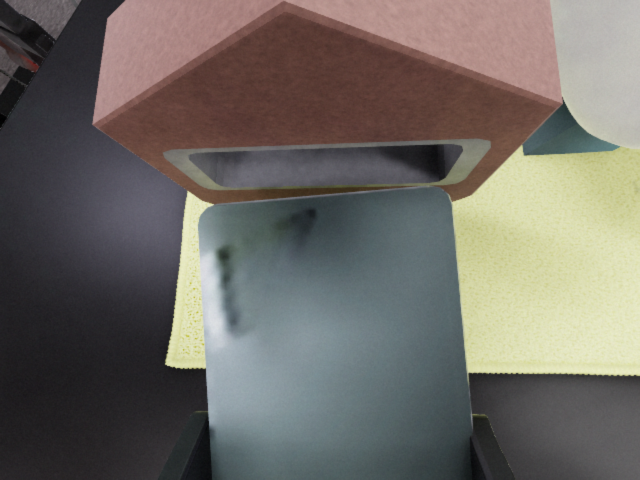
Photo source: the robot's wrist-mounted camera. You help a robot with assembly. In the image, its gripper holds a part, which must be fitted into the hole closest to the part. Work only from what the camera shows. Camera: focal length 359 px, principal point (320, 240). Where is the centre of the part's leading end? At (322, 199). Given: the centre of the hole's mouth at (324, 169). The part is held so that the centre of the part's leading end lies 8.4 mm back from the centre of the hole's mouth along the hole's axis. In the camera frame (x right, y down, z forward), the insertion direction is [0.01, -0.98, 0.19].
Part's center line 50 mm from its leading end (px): (334, 363)
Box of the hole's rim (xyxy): [181, 143, 468, 187]
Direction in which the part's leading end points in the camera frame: [-0.07, -1.00, 0.05]
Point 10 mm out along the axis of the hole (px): (323, 201)
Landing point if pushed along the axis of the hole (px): (323, 173)
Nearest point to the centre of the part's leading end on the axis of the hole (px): (323, 196)
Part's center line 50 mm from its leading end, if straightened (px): (320, 370)

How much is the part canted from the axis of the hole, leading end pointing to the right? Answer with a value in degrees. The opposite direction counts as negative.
-5

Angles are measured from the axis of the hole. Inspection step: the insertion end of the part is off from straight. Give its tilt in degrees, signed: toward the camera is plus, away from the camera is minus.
8°

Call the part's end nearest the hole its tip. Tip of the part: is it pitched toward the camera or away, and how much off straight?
Toward, 8°

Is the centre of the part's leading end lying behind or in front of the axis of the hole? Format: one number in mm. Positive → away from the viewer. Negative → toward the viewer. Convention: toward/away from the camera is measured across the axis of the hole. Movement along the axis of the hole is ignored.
4

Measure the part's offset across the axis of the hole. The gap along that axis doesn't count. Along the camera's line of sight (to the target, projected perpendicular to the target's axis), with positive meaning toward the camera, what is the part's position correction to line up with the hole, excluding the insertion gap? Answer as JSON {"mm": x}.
{"mm": 4}

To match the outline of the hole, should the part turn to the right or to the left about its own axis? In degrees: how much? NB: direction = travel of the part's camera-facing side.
Left, 1 degree
